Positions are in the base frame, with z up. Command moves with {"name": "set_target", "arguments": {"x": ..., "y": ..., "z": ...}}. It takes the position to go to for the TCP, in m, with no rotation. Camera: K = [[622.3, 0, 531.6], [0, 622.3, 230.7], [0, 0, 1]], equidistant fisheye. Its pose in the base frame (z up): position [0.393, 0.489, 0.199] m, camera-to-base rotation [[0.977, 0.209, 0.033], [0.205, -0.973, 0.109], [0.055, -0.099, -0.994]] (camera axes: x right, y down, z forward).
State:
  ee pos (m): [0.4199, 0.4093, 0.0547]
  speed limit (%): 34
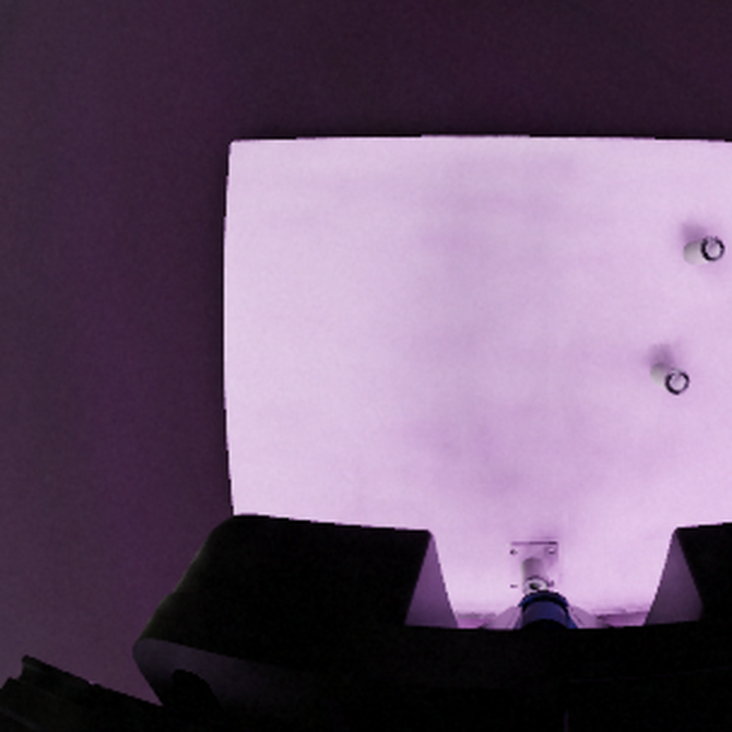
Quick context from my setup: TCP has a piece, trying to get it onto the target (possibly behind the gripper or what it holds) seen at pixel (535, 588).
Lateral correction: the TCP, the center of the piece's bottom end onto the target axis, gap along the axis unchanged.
{"name": "set_target", "arguments": {"x": 0.4207, "y": 0.4028, "z": 0.0547}}
